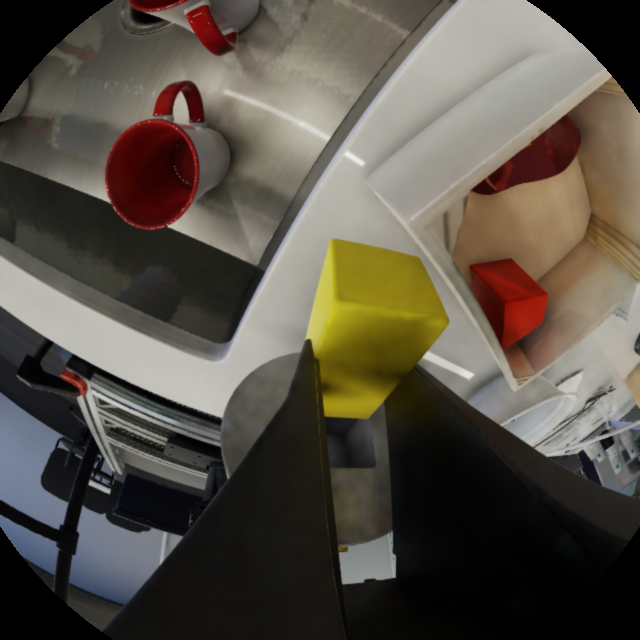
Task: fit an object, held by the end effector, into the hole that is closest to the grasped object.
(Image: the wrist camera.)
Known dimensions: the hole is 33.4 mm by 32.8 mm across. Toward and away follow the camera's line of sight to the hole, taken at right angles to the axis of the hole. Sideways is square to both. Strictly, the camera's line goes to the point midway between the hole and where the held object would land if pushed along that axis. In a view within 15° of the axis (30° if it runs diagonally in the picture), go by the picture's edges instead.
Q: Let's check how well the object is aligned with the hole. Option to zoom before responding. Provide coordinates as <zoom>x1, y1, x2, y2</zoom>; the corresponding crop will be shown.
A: <zoom>170, 130, 540, 500</zoom>
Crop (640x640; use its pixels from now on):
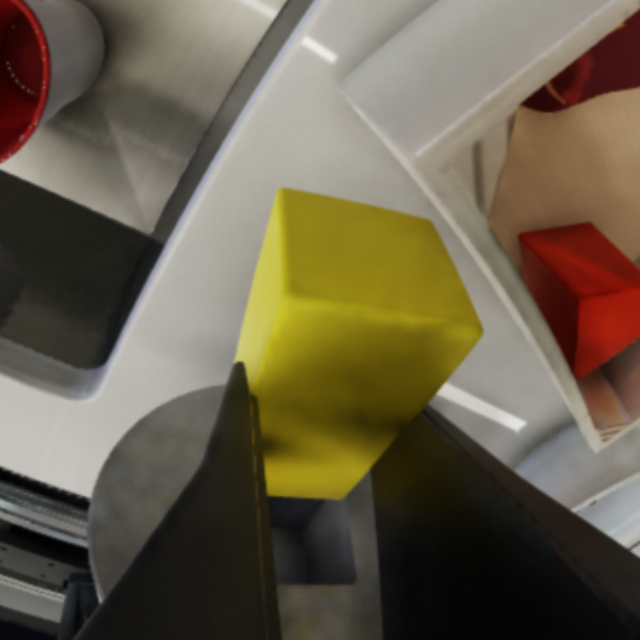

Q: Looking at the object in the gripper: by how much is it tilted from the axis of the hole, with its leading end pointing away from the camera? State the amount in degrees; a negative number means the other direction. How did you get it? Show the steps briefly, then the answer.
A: Leading end at [283, 443]
50 mm back along its center line: [352, 296]
If it were straight, that would be at [359, 273]
The difference has a component of 20.7 px nearer to the camera
At about 2.87 px/mm, that's 20.7 / 2.87 = 7.2 mm
Its tail end leans asin(7.2 / 50) = 8° that way, so its leading end points further from the camera
Final answer: 8

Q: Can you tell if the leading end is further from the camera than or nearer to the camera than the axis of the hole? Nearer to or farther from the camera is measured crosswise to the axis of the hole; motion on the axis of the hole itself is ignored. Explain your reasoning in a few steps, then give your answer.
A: Leading end at [283, 443], hole at [288, 524]
Gap along the axis ≈ 14.3 mm
Pushed straight in, it lands at [268, 473]
Its miss has a component of 35.1 px further from the camera
Scale that way ≈ 3.19 px/mm
Offset = 35.1 / 3.19 = 11.0 mm
Final answer: Further

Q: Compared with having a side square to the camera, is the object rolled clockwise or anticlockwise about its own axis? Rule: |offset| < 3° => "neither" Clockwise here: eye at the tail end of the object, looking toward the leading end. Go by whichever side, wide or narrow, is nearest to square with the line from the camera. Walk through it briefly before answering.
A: Across its leading end, its midline runs from [224, 437] to [338, 447]
Square to the camera, that would run from [230, 417] to [336, 468]
So it's rolled about 24° anticlockwise
Final answer: Anticlockwise

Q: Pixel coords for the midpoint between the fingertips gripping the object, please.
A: [308, 383]

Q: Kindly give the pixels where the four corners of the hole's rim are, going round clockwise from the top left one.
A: [225, 463], [342, 475], [357, 585], [221, 580]

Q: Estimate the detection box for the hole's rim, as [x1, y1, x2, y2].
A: [221, 463, 357, 585]

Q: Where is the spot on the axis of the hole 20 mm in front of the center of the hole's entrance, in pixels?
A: [314, 485]

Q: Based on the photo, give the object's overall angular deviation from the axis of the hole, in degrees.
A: 8°
